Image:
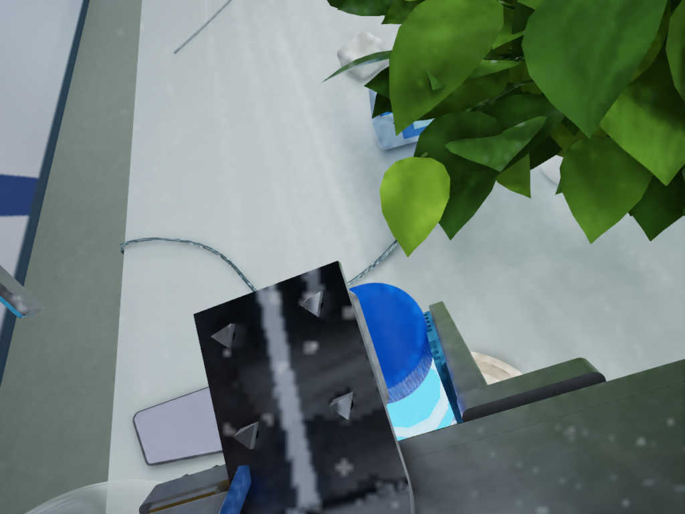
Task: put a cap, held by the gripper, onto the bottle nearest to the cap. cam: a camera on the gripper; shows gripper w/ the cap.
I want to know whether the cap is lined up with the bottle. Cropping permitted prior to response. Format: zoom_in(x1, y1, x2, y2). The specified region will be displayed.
zoom_in(270, 220, 510, 460)
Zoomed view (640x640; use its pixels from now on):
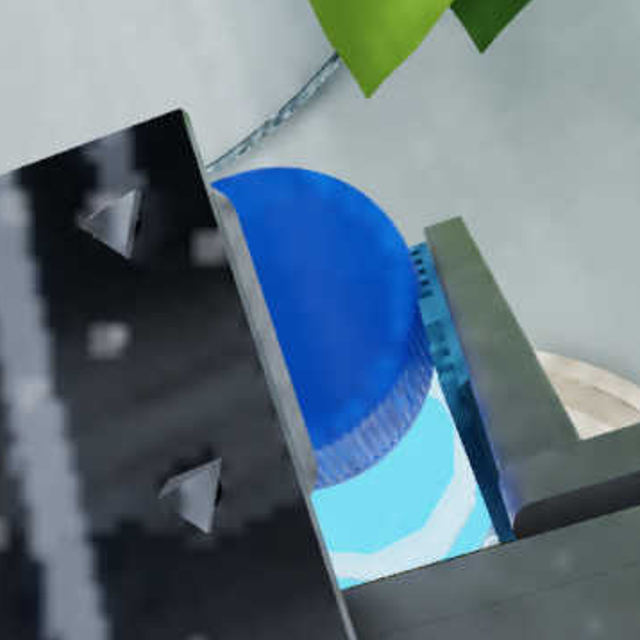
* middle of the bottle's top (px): [348, 443]
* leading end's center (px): [295, 350]
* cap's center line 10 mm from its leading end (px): [279, 327]
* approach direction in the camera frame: [0.31, 0.50, 0.81]
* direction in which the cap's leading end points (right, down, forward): [0.30, 0.50, 0.81]
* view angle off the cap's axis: 23 degrees
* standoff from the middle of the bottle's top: 2.1 cm
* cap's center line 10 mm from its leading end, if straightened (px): [278, 327]
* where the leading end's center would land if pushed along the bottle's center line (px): [327, 392]
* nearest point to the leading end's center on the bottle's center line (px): [318, 405]
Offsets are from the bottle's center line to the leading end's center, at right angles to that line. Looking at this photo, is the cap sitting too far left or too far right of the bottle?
It's sitting too far left.
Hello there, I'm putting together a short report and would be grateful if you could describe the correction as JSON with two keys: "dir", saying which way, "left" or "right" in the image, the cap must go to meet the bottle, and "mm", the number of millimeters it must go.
{"dir": "right", "mm": 3}
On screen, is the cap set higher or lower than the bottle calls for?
higher
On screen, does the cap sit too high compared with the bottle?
Yes
